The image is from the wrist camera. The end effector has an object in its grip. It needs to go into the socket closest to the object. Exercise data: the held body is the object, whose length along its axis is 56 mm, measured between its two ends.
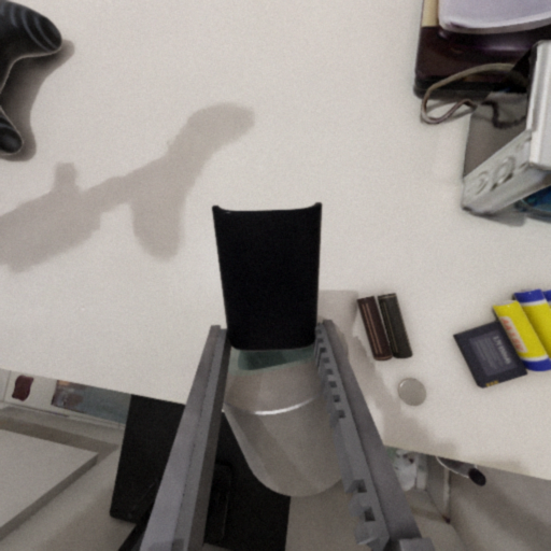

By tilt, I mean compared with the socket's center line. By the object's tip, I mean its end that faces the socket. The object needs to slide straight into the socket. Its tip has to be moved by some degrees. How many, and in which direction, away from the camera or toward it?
2 degrees, toward the camera.
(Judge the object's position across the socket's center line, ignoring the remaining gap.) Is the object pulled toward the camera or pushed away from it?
pulled
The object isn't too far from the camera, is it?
No, it isn't.
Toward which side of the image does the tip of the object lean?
Left
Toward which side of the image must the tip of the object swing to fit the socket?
Right
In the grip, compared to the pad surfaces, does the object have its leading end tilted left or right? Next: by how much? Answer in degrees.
0°
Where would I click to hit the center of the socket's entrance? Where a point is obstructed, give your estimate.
[277, 348]
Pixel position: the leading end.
[272, 341]
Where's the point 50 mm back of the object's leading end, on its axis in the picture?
[268, 221]
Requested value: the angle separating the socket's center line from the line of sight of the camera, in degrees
52°
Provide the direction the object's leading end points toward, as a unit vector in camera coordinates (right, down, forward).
[0.03, 0.94, 0.34]
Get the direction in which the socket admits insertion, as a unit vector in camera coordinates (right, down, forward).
[0.24, 0.91, 0.33]
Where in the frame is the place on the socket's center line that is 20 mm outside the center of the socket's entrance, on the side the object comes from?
[266, 312]
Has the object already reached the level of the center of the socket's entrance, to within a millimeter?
no
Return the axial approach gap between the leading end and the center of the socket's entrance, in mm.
10.7 mm
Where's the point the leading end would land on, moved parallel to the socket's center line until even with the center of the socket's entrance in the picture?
[278, 360]
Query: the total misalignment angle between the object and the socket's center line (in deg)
12°
